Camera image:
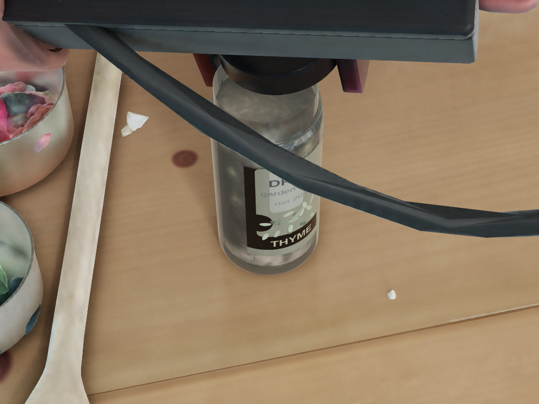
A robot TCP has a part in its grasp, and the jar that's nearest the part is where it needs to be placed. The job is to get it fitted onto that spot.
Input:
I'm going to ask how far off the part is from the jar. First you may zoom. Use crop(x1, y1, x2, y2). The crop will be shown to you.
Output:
crop(130, 0, 400, 270)
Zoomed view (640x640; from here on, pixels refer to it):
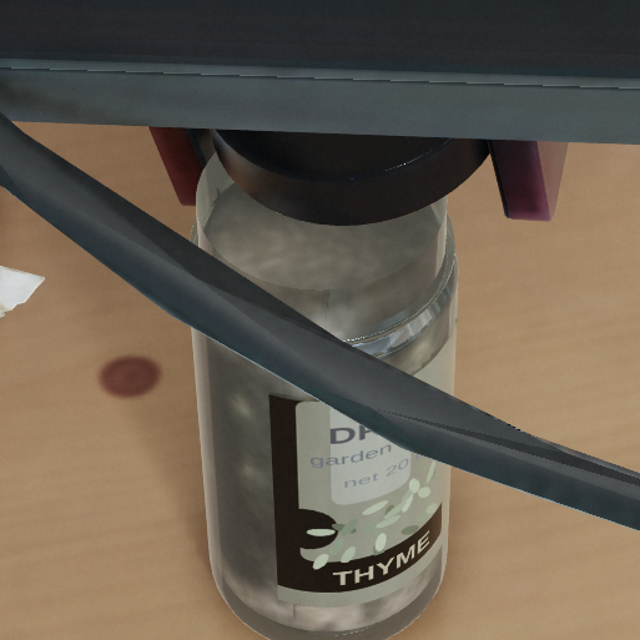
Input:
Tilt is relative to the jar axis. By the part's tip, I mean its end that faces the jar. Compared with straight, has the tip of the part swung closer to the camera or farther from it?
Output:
farther
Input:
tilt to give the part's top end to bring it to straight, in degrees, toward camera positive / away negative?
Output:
-8°
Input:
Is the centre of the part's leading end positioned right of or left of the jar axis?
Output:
Right
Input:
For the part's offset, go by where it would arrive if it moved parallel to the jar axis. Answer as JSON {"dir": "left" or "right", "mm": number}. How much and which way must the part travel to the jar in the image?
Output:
{"dir": "left", "mm": 6}
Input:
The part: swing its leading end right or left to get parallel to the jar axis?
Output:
Left
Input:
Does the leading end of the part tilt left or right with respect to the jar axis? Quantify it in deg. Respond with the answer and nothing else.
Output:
8° right
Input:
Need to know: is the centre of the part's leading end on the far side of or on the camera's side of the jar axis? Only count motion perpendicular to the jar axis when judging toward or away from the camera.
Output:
Far side
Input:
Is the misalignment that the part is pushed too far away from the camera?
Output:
Yes
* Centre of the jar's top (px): (321, 196)
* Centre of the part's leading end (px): (359, 102)
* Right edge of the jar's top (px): (447, 195)
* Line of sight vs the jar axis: 44°
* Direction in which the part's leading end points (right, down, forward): [0.15, 0.50, 0.85]
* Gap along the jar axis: 6 mm
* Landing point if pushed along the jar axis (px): (359, 132)
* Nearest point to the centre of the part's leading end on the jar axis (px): (320, 167)
